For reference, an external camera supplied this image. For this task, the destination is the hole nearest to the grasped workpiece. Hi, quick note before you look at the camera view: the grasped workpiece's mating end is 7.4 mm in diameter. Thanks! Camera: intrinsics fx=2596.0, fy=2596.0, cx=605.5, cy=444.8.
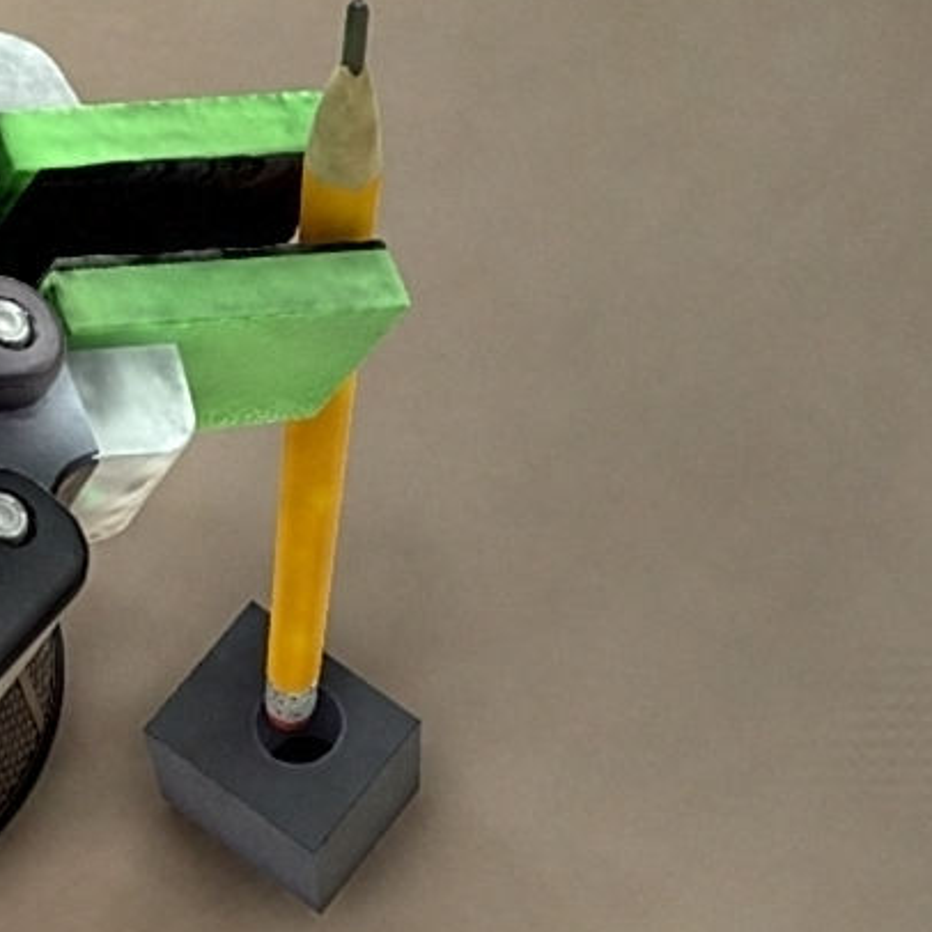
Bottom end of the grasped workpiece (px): (289, 709)
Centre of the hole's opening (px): (298, 723)
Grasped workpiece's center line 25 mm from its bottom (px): (295, 650)
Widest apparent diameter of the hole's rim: 86 px
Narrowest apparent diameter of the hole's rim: 81 px
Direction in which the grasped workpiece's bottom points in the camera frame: [-0.14, 0.42, 0.89]
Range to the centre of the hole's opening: 39.4 cm
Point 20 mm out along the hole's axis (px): (293, 678)
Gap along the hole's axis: 1 mm
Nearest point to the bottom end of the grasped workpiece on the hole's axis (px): (298, 720)
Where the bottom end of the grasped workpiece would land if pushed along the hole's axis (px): (289, 712)
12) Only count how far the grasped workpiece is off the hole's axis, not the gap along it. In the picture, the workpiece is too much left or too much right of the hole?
Too much left
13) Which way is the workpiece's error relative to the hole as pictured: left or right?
Left
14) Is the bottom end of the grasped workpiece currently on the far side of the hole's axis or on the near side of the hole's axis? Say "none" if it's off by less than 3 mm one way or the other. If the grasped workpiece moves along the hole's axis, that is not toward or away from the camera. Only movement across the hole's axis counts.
none
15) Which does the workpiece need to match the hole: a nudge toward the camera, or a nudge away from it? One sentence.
It needs a nudge toward the camera.
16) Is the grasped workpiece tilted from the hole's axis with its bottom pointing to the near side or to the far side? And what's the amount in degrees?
0°
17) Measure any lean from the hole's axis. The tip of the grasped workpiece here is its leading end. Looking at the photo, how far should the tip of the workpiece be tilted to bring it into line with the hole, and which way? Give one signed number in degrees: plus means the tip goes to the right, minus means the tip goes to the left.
4°
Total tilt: 4°
